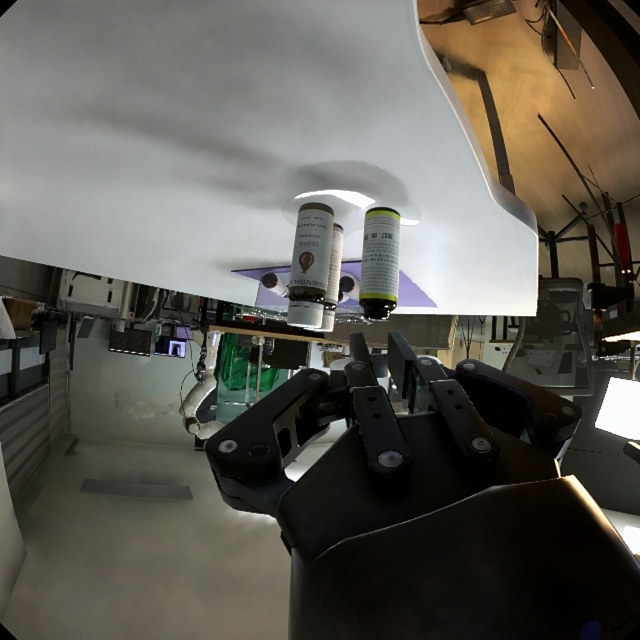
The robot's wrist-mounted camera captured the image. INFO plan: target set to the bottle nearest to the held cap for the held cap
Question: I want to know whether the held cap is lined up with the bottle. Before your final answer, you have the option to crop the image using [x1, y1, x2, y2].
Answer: [320, 300, 420, 400]
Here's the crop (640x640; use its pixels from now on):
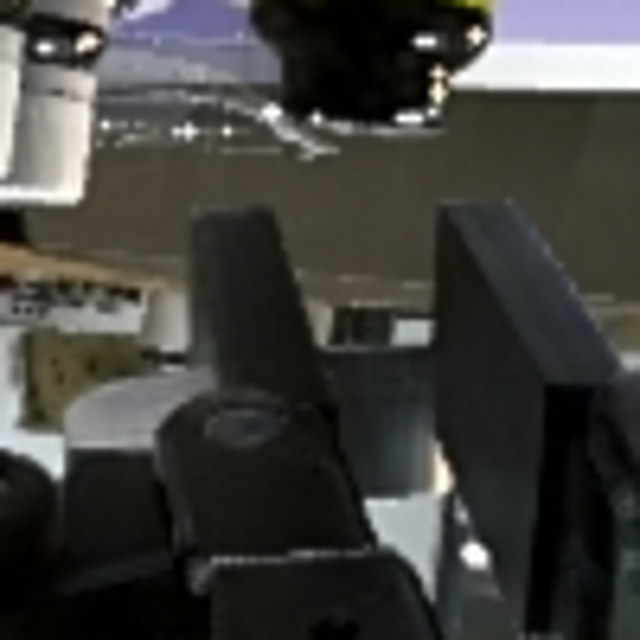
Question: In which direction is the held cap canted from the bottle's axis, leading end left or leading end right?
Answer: Left
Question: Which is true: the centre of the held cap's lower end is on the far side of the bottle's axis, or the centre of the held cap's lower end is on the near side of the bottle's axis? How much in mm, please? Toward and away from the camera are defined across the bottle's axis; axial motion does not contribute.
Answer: Unclear from this view: probably between 13.0 mm to the near side and 12.0 mm to the far side. A closer look or another angle would help.
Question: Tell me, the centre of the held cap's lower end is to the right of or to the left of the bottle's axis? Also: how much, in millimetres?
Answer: 0.4 mm left
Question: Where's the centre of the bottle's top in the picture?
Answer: (361, 125)
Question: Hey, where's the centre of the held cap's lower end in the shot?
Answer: (337, 346)
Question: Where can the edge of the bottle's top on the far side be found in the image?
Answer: (361, 133)
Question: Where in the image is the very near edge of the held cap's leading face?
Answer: (337, 348)
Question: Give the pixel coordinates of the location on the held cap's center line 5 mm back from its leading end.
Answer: (339, 400)
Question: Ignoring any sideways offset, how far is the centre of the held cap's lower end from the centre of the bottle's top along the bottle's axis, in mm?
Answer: 21.0 mm
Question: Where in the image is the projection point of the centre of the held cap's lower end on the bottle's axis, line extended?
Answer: (341, 346)
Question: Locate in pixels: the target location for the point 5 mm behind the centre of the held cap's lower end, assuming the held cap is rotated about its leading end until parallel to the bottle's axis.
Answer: (332, 400)
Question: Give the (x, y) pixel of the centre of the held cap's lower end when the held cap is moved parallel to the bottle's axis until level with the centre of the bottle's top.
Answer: (357, 123)
